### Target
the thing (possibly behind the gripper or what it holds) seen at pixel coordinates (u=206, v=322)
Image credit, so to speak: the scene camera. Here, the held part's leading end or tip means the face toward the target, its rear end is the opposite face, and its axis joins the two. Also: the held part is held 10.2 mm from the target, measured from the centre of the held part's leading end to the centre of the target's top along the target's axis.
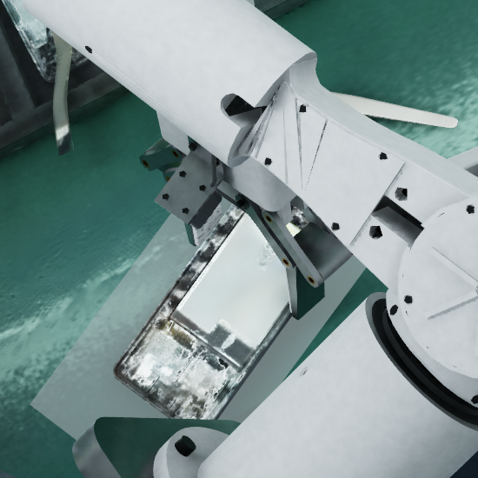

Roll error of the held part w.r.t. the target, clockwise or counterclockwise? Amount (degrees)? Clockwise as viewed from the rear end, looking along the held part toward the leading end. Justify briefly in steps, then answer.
Across its leading end, its midline runs from (151, 416) to (314, 191)
Matched to the target, that would run from (150, 415) to (316, 192)
So it's rolled about 1° counterclockwise
=> Counterclockwise, 1 deg
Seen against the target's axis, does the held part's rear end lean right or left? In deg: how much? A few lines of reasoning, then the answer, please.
Leading end at (233, 303)
10 mm back along its center line: (226, 298)
If it were straight, that would be at (229, 300)
The difference has a component of 2.2 px left
At about 1.63 px/mm, that's 2.2 / 1.63 = 1.3 mm
Its rear end leans asin(1.3 / 10) = 7° that way, so its leading end points right
=> Left, 7 deg
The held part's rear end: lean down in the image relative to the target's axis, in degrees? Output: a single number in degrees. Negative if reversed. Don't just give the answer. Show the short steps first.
Leading end at (233, 303)
10 mm back along its center line: (226, 298)
If it were straight, that would be at (229, 300)
The difference has a component of 1.8 px up in the image
At about 1.65 px/mm, that's 1.8 / 1.65 = 1.1 mm
Its rear end leans asin(1.1 / 10) = 6° that way, so its leading end points down in the image
=> -6
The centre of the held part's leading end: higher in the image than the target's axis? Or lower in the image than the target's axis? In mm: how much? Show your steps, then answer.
Leading end at (233, 303), target at (206, 322)
Gap along the axis ≈ 10.2 mm
Pushed straight on, it lands at (237, 307)
Its miss has a component of 14.3 px up in the image
Scale that way ≈ 1.63 px/mm
Offset = 14.3 / 1.63 = 8.8 mm
=> Higher, 8.8 mm
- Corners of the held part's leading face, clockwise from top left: (269, 160), (360, 222), (196, 450), (107, 384)
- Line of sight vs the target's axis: 19 deg
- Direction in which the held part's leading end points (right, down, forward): [0.35, 0.31, 0.88]
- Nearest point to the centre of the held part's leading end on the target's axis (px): (202, 319)
